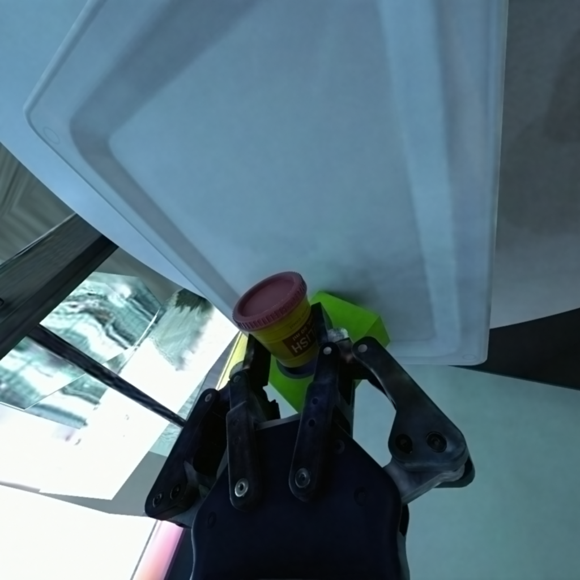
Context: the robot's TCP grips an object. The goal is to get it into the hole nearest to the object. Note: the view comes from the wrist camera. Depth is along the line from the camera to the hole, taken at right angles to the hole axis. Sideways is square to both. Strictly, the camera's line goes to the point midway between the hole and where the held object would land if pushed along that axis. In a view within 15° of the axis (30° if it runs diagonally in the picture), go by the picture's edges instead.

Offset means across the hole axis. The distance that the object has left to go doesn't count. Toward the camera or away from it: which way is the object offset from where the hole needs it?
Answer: Toward

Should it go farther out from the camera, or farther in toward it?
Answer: Farther out from the camera, 11 mm.

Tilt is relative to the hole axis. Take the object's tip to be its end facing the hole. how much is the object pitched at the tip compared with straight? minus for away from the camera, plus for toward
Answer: +11°

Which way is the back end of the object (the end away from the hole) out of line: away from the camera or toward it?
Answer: Away from the camera

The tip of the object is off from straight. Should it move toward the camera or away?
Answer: away
